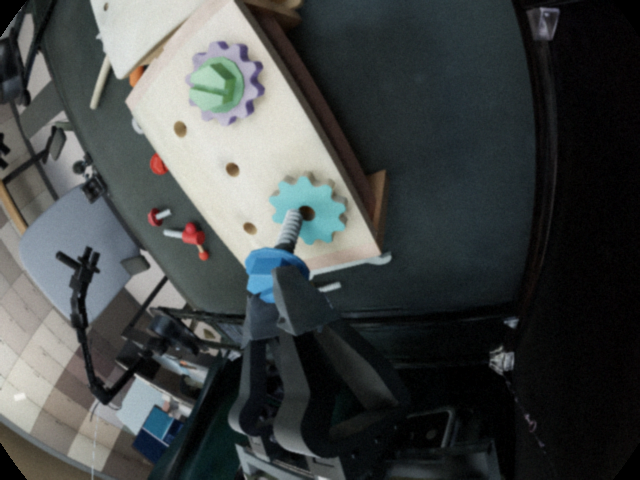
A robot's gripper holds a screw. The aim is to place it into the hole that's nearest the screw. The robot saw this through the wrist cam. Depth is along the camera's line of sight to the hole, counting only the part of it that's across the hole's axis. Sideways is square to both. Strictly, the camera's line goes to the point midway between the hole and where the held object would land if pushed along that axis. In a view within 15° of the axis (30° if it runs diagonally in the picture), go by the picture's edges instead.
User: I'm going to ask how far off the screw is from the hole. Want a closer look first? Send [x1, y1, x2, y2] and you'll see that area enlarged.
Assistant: [240, 180, 340, 280]
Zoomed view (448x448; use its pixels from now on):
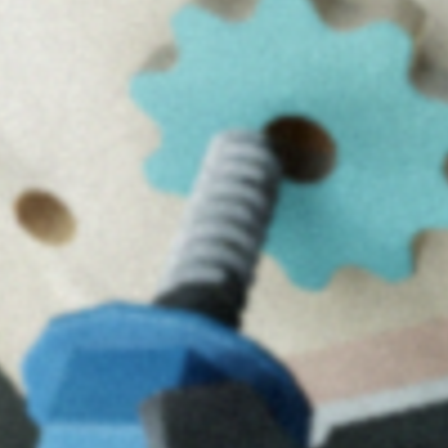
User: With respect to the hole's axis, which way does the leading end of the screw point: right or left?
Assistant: left
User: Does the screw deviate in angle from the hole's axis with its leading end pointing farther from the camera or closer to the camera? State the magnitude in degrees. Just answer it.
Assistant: closer, 1°
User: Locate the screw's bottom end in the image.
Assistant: [244, 155]
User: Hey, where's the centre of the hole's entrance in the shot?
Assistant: [297, 150]
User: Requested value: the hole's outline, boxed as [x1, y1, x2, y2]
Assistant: [258, 115, 337, 184]
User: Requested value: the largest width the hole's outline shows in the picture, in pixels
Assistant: 83 px
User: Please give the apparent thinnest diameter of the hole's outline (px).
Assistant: 64 px
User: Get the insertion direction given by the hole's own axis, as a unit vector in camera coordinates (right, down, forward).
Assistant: [0.26, -0.63, 0.74]
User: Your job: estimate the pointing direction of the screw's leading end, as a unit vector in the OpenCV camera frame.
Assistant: [0.14, -0.70, 0.70]
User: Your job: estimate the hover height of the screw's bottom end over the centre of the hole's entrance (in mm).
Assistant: 4.3 mm
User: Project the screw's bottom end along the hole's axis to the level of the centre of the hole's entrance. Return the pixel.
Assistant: [254, 139]
